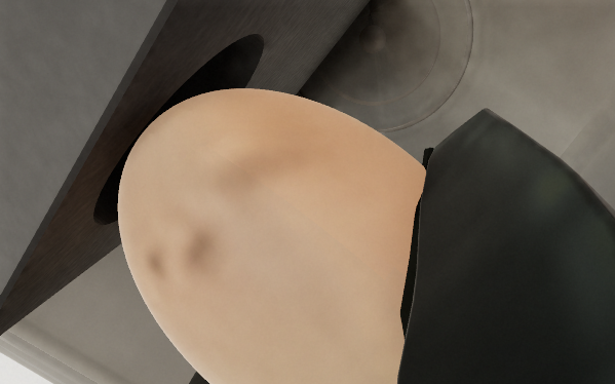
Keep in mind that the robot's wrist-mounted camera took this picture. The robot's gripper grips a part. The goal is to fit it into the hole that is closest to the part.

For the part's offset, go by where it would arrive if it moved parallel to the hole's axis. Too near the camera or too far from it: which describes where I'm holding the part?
Too near the camera.

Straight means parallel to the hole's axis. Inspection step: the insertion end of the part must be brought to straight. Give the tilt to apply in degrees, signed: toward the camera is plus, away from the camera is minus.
-8.1°

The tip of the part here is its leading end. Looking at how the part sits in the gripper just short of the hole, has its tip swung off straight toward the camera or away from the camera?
Its tip has swung 8.1° toward the camera.

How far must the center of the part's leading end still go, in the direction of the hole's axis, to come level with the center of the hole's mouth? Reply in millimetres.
1 mm

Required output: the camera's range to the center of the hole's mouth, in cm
8.0 cm

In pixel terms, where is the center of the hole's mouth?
[184, 133]

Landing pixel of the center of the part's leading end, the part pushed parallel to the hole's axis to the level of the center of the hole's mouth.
[140, 121]

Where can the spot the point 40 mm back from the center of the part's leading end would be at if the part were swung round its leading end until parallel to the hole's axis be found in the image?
[410, 351]

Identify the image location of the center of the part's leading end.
[148, 127]

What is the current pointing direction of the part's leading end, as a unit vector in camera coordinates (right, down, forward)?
[-0.72, -0.65, -0.23]
